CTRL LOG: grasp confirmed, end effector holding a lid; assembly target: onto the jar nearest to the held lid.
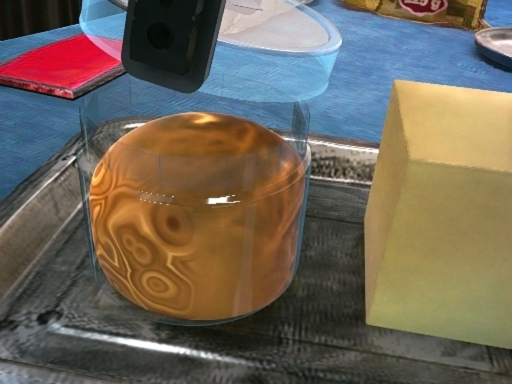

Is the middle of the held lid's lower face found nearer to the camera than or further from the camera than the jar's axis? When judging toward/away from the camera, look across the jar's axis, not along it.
further
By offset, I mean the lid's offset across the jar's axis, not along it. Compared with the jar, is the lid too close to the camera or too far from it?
Too far
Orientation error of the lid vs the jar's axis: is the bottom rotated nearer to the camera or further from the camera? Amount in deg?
2 degrees further
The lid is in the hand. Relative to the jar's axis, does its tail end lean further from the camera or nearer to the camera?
nearer
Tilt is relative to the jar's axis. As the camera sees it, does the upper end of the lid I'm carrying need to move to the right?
No
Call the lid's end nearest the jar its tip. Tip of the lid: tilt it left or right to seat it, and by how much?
Right by 12°
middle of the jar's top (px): (196, 107)
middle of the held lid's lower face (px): (210, 43)
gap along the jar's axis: 2.14 cm
